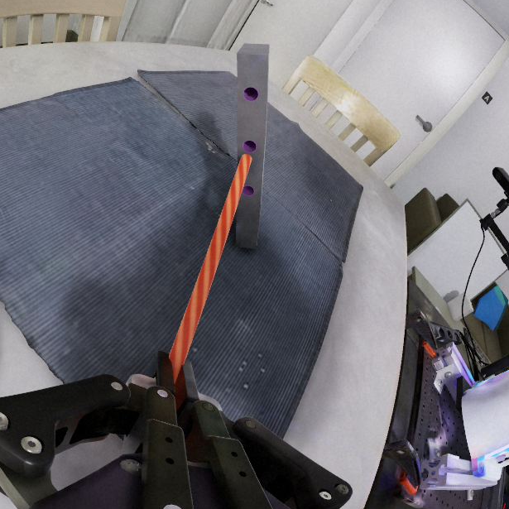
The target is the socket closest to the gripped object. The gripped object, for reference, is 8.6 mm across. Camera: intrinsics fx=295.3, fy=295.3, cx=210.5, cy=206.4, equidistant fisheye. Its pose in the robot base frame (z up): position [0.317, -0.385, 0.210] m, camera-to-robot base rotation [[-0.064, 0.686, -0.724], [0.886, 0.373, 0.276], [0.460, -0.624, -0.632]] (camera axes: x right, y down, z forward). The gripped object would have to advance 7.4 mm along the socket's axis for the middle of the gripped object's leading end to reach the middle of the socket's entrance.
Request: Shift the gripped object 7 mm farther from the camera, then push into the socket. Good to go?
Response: No. That move goes the wrong way. Tilt the gripped object's back end 5 deg right and 12 deg closer to the camera, pivoting on its leading end. Shift the gripped object 7 mm closer to the camera. Then push it straight in.
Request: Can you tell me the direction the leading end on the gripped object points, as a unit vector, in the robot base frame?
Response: [-0.96, 0.15, 0.22]
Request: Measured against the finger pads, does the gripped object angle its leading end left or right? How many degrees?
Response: 1 deg right
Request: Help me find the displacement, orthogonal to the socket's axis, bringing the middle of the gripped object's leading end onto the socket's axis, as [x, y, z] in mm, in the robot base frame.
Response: [-0.3, -2.0, 6.4]
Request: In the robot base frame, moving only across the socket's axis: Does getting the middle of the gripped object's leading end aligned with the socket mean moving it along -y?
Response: yes
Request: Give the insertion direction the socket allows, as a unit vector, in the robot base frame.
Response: [-0.99, 0.15, 0.00]
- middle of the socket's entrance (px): (249, 146)
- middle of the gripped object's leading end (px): (246, 157)
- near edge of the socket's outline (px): (250, 140)
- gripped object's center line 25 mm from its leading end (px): (239, 179)
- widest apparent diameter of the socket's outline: 13 px
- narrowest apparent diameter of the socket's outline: 12 px
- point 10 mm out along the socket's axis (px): (248, 152)
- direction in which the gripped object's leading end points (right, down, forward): [0.29, -0.74, 0.60]
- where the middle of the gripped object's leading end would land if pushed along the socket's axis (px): (247, 153)
